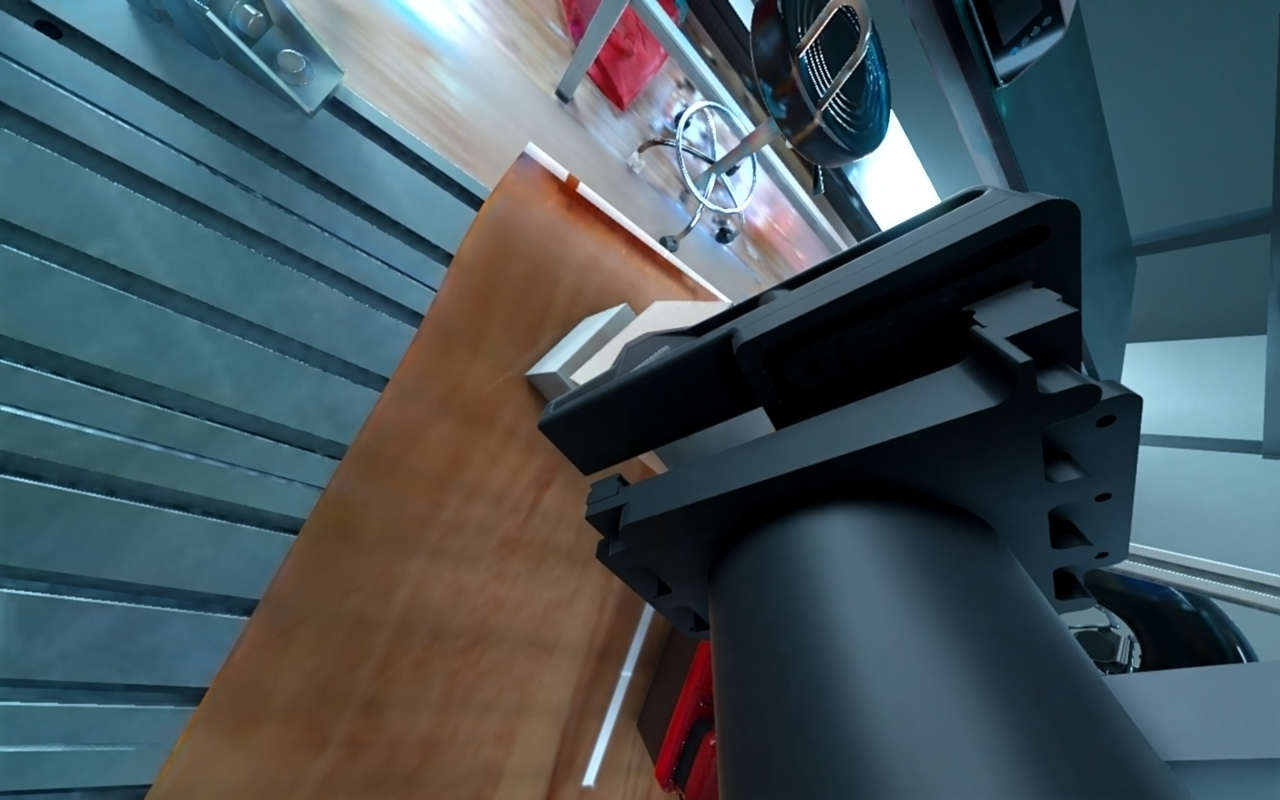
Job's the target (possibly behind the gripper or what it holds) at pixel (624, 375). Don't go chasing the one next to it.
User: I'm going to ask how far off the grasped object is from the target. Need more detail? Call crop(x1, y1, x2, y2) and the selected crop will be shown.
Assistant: crop(500, 260, 780, 540)
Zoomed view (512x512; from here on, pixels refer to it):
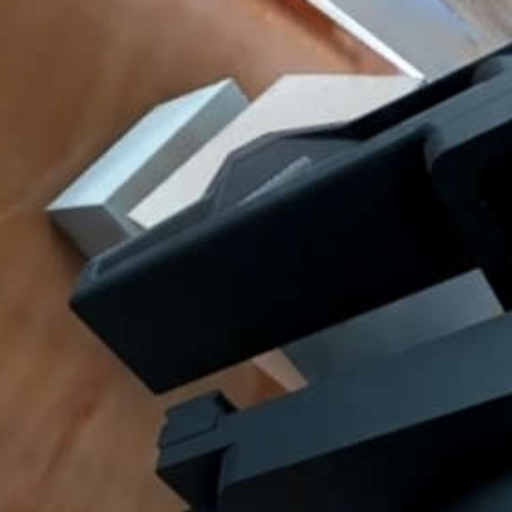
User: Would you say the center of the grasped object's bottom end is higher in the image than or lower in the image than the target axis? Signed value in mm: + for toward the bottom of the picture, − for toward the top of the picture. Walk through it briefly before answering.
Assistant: Leading end at (266, 222), target at (228, 211)
Gap along the axis ≈ 22.3 mm
Pushed straight on, it lands at (227, 223)
Its miss has a component of 12.4 px toward the bottom of the picture
Scale that way ≈ 3.19 px/mm
Offset = 12.4 / 3.19 = 3.9 mm
Answer: +3.9
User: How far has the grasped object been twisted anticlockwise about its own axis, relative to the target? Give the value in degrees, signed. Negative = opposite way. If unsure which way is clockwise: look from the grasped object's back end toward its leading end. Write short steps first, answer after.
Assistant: Across its leading end, its midline runs from (191, 292) to (337, 155)
Matched to the target, that would run from (191, 291) to (337, 156)
So it's rolled about 0°
Answer: 0
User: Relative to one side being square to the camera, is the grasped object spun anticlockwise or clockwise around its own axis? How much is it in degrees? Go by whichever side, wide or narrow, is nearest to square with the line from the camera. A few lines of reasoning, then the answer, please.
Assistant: Across its leading end, its midline runs from (191, 292) to (337, 155)
Square to the camera, that would run from (228, 316) to (305, 126)
So it's rolled about 28° clockwise
Answer: 28° clockwise
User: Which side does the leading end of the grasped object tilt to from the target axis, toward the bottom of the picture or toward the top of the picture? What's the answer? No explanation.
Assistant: up
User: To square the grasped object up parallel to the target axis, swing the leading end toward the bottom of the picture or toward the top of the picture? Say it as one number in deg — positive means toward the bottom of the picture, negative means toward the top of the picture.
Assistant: +11
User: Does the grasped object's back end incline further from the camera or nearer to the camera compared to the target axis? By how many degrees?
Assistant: 6° nearer
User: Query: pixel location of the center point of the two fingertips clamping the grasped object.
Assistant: (315, 235)
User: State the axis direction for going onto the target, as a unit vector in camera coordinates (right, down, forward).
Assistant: [-0.53, -0.02, 0.85]
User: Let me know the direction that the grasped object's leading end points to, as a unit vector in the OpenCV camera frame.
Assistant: [-0.44, -0.23, 0.87]
